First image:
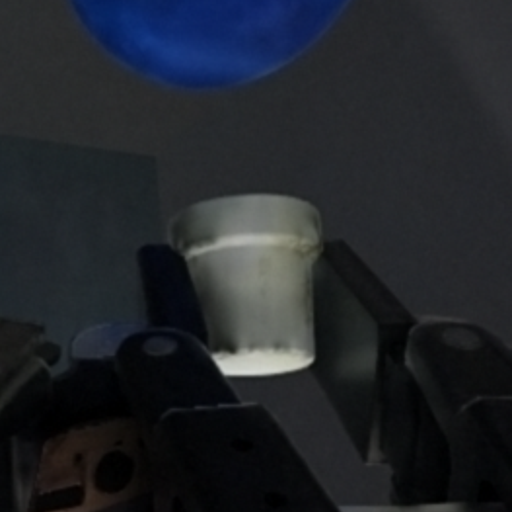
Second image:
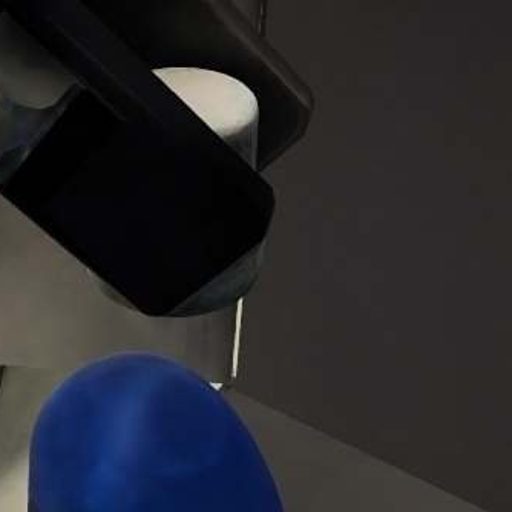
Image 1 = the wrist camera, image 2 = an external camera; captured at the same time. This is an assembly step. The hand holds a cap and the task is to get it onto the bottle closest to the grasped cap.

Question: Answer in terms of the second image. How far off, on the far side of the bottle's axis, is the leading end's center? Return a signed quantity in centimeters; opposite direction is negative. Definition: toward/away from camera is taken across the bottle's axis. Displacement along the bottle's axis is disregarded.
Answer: -0.25
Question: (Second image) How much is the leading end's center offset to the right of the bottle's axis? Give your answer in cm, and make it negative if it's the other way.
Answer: +0.47
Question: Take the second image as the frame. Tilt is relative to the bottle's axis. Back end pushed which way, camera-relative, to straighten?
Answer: Away from the camera.
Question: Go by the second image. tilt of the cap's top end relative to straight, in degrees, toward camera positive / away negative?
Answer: +2°
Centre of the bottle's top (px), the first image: (236, 67)
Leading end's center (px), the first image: (242, 220)
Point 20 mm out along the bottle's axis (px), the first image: (249, 170)
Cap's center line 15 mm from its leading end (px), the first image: (249, 305)
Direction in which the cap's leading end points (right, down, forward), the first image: [0.00, -0.94, 0.33]
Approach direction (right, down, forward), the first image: [-0.04, -0.93, 0.36]
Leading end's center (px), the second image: (173, 263)
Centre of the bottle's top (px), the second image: (143, 388)
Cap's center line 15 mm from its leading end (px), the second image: (177, 171)
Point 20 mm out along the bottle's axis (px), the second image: (142, 292)
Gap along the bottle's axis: 2.70 cm
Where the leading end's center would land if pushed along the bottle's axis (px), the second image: (171, 398)
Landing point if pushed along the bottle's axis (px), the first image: (225, 82)
